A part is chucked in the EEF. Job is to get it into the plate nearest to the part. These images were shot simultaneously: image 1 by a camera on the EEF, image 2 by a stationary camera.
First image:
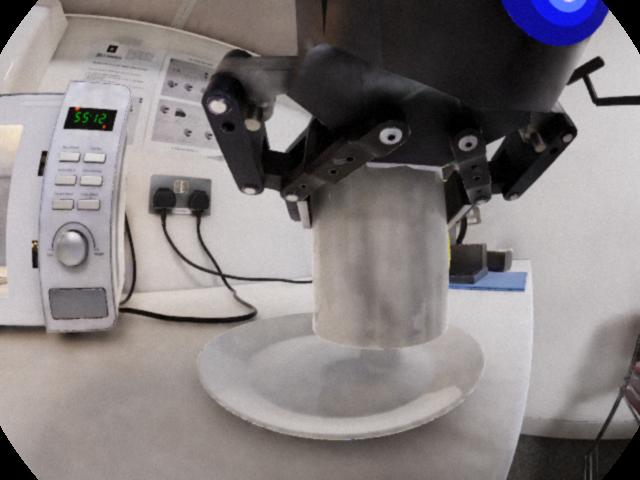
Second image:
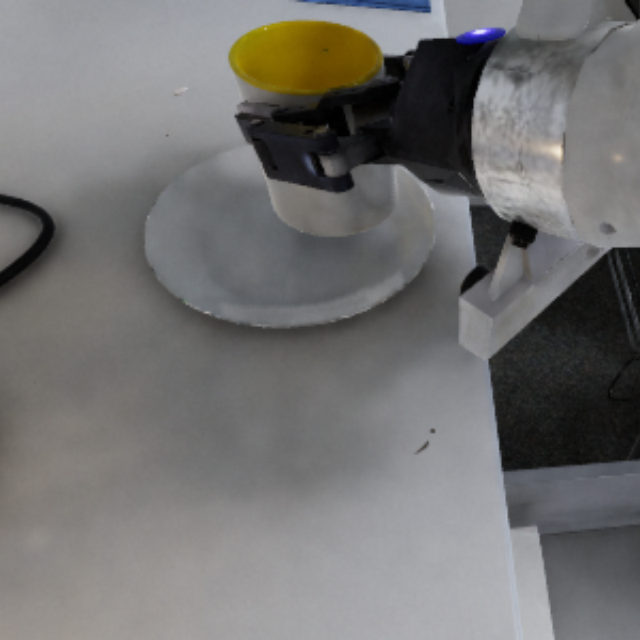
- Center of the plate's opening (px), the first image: (341, 343)
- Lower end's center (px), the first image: (380, 327)
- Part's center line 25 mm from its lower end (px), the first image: (380, 286)
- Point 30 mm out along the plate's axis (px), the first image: (340, 301)
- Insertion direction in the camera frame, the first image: [0.03, 1.00, -0.03]
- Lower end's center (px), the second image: (337, 197)
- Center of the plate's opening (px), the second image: (297, 220)
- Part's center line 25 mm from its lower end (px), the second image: (330, 165)
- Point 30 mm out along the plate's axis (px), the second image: (288, 185)
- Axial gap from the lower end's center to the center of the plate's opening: 16.2 mm
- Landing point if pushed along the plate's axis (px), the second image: (340, 216)
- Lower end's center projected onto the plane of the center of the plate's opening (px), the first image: (379, 351)
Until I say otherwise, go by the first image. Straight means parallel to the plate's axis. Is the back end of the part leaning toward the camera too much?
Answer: No
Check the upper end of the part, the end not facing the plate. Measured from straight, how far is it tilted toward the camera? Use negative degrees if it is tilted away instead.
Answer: -2.5°
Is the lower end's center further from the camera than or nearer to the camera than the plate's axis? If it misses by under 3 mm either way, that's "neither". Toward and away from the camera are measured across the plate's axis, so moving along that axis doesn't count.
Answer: Nearer
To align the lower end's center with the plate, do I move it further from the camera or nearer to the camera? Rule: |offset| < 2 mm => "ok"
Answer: Further
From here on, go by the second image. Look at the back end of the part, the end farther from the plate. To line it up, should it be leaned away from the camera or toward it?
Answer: Toward it
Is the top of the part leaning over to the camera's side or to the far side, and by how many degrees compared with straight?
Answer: To the far side, 2.3 degrees.
